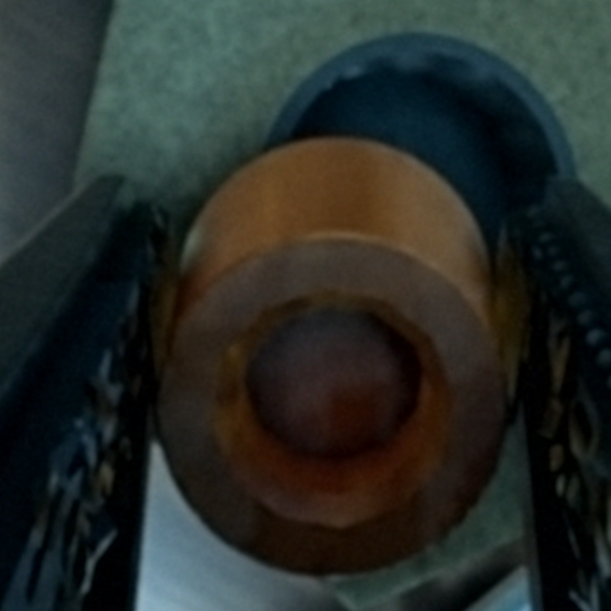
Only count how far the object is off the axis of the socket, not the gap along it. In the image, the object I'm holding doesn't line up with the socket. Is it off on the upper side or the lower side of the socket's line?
lower
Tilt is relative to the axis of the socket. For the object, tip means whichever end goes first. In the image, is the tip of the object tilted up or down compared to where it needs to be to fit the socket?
up
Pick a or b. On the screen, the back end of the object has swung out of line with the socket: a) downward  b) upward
a
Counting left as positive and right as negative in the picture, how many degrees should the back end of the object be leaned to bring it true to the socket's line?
-10°
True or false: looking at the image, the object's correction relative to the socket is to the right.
True
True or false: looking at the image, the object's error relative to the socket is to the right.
False
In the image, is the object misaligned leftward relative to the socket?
Yes
